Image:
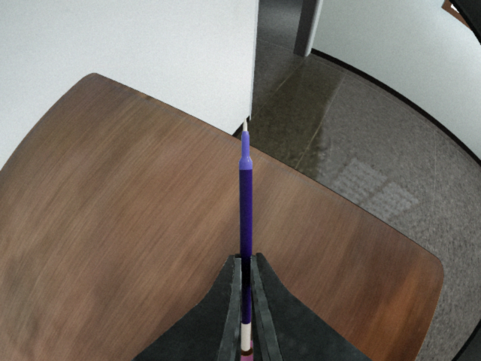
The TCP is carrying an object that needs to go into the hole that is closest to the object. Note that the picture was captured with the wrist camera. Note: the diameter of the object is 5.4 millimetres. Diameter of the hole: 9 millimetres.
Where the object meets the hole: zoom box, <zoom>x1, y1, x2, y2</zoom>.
<zoom>210, 261, 310, 361</zoom>
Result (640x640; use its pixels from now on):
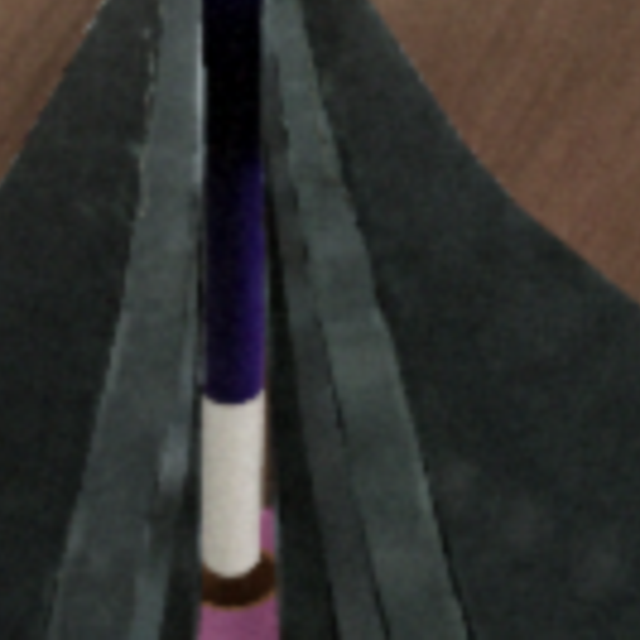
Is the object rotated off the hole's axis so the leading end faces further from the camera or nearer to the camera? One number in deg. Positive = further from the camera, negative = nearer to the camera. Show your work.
If it were straight, the object would be seen about 45° from end-on
It's seen about 36° from end-on
Its tail end leans 45 - 36 = 9° nearer to the camera, so its leading end points further from the camera
=> 9
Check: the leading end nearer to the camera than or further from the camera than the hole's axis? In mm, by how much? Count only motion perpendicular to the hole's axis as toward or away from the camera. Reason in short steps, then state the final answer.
Leading end at (230, 554), hole at (230, 575)
Gap along the axis ≈ 2.9 mm
Pushed straight in, it lands at (230, 573)
Its miss has a component of 1.6 px further from the camera
Scale that way ≈ 6.83 px/mm
Offset = 1.6 / 6.83 = 0.2 mm
=> further, 0.2 mm
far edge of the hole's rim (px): (230, 544)
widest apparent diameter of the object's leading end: 57 px
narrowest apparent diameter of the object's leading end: 42 px
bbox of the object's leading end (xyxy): [202, 533, 259, 575]
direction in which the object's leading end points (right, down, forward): [0.01, 0.99, 0.17]
